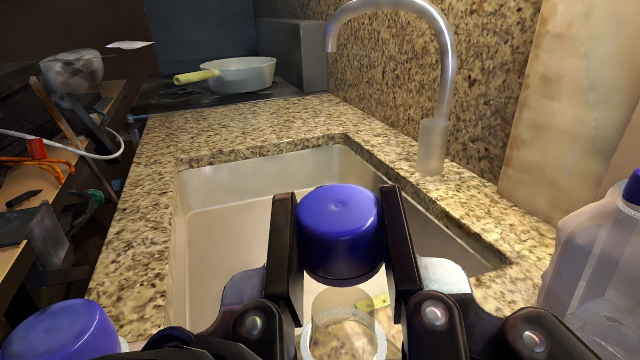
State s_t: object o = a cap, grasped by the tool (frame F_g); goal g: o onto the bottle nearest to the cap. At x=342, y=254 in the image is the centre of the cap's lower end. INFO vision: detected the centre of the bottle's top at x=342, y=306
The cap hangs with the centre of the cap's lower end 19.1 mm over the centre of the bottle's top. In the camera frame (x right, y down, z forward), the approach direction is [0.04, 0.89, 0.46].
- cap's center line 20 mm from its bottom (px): x=338, y=209
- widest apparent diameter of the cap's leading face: 85 px
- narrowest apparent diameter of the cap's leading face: 62 px
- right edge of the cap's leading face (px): x=385, y=253
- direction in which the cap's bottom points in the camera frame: [0.10, 0.84, 0.54]
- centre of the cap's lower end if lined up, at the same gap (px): x=342, y=265
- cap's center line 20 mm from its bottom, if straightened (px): x=342, y=205
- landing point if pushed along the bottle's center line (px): x=342, y=295
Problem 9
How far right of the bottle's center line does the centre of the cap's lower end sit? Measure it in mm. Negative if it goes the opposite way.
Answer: 0.1
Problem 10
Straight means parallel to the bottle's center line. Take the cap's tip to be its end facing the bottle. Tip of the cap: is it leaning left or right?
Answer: Right.
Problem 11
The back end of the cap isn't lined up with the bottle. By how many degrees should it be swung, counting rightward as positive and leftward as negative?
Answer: +4°
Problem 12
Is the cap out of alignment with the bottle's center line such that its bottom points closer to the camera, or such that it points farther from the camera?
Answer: farther
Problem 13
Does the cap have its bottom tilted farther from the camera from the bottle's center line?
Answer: yes
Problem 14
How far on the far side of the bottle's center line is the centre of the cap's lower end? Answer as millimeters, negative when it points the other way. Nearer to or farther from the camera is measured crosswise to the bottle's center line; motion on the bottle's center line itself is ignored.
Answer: 5.7
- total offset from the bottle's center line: 5.7 mm
